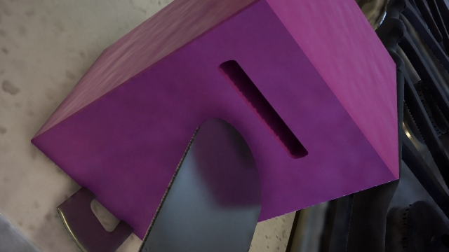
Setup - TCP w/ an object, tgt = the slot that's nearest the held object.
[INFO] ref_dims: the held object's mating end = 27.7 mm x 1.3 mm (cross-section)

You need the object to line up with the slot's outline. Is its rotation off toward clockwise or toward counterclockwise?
It's off toward clockwise.
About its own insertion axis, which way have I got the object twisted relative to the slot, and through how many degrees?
Clockwise, through 9 degrees.
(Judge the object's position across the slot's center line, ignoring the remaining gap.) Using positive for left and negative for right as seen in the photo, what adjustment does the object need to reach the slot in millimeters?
-2.9 mm
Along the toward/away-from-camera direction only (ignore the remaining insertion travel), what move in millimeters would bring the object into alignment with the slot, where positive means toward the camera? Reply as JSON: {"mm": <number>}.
{"mm": 6.0}
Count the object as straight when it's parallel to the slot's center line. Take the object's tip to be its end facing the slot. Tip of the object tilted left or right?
Right
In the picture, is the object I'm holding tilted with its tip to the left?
No
